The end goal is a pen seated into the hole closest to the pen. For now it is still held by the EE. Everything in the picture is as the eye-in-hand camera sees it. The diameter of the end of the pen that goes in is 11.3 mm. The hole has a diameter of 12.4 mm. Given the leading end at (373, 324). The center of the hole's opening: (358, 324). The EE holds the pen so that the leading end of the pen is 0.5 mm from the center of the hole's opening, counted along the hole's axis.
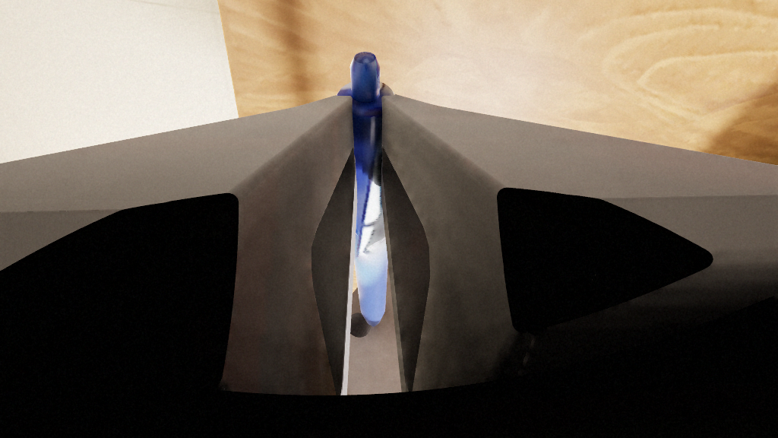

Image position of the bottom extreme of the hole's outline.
(358, 337)

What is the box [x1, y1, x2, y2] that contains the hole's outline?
[346, 312, 371, 337]

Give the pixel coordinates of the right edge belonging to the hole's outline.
(371, 326)

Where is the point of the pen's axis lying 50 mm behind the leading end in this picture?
(371, 279)

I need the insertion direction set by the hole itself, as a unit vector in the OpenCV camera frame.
[-0.28, 0.59, 0.76]

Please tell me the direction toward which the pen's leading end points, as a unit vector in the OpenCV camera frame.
[-0.02, 0.58, 0.81]

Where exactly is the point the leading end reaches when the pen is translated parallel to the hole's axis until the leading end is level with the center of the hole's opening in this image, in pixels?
(373, 324)

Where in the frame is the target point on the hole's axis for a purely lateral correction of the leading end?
(359, 324)

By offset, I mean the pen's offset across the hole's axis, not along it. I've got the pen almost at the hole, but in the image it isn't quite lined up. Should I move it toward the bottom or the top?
bottom

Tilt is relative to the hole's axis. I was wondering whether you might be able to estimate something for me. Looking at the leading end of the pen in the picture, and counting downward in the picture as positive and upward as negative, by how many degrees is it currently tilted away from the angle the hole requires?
-2°

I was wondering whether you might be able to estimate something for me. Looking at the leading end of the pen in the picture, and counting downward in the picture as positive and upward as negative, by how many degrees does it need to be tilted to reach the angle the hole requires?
+2°

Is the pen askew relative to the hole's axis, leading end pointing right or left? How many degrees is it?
Right, 15 deg

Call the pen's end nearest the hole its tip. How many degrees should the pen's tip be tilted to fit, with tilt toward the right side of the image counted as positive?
-15°

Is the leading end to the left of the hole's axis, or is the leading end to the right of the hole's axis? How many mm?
Right, 7.2 mm

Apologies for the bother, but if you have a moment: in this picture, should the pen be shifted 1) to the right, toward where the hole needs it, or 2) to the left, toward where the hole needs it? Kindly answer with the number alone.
2

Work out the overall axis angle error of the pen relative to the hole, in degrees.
15 deg
